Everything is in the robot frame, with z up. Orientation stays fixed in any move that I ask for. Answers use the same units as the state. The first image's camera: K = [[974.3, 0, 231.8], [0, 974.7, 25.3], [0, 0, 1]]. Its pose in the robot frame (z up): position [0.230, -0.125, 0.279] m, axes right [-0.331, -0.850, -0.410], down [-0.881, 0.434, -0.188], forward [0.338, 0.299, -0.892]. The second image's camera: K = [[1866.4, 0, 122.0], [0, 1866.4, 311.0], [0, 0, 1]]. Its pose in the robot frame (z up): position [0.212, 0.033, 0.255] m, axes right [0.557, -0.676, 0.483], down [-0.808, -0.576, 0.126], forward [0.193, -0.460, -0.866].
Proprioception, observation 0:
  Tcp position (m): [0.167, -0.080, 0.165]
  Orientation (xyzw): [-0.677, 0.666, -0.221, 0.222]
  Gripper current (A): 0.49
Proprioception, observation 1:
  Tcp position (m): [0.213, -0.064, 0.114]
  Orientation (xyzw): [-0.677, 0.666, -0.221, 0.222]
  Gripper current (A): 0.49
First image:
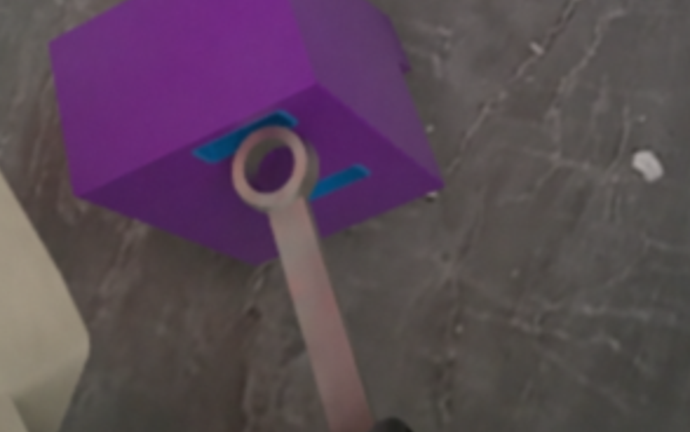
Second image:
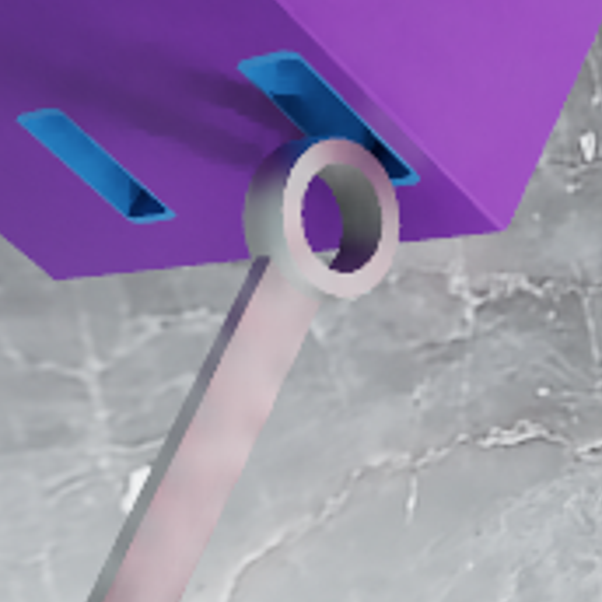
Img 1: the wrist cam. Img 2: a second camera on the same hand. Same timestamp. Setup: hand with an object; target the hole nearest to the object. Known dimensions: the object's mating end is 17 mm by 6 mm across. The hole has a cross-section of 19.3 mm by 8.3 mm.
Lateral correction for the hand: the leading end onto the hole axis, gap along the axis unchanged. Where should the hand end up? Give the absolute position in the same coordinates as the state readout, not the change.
[0.213, -0.060, 0.114]
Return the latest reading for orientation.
[-0.677, 0.666, -0.221, 0.222]
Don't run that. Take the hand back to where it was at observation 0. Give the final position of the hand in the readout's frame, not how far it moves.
[0.167, -0.080, 0.165]
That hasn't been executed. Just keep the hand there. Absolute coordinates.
[0.213, -0.064, 0.114]
